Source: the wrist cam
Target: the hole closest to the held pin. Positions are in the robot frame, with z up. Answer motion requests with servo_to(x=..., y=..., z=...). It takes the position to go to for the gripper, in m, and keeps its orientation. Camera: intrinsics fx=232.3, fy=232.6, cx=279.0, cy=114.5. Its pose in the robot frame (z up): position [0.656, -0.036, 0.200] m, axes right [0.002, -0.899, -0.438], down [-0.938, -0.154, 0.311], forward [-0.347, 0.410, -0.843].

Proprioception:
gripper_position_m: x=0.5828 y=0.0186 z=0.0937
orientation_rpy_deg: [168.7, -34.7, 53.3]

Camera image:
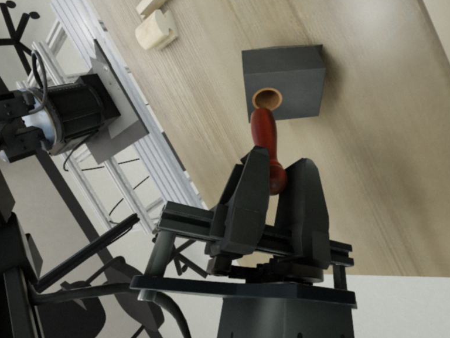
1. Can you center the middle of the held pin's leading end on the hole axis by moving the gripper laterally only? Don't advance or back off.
servo_to(x=0.5837, y=0.0132, z=0.0903)
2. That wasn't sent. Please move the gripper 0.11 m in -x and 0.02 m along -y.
servo_to(x=0.4728, y=-0.0014, z=0.0937)
